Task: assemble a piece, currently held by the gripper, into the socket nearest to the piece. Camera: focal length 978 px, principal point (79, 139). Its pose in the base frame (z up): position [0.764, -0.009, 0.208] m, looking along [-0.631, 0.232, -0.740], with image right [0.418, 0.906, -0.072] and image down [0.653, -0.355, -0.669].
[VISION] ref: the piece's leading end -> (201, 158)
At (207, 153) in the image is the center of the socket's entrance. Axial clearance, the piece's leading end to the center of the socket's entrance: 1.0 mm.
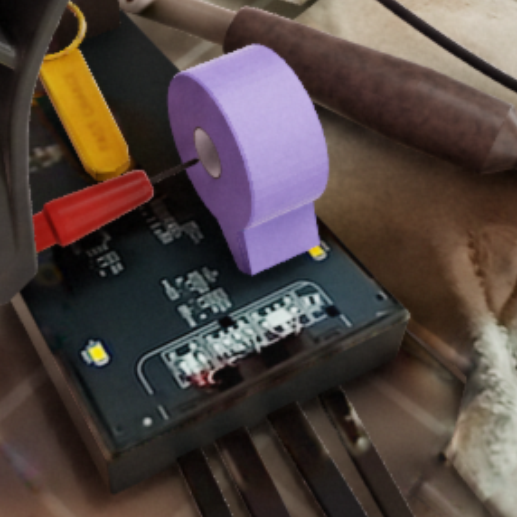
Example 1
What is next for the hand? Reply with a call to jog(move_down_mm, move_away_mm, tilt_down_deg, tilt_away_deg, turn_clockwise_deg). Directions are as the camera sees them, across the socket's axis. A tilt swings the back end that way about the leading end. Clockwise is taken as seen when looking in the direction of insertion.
jog(-0.6, -1.8, -2, -9, 0)
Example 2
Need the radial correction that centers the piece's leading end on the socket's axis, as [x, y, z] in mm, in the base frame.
[0.6, 0.0, 1.8]
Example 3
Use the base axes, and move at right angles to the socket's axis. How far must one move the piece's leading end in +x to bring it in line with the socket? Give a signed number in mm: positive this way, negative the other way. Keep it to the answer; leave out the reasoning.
0.6
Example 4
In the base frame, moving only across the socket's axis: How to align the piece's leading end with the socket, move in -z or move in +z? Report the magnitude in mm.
+z, 1.8 mm
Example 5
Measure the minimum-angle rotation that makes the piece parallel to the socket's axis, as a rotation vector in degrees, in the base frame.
[-8, 0, 4]
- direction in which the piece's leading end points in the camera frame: [0.91, -0.41, 0.08]
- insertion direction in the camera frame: [0.91, -0.36, 0.23]
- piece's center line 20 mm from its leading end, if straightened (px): (120, 191)
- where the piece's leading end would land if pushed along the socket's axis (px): (205, 156)
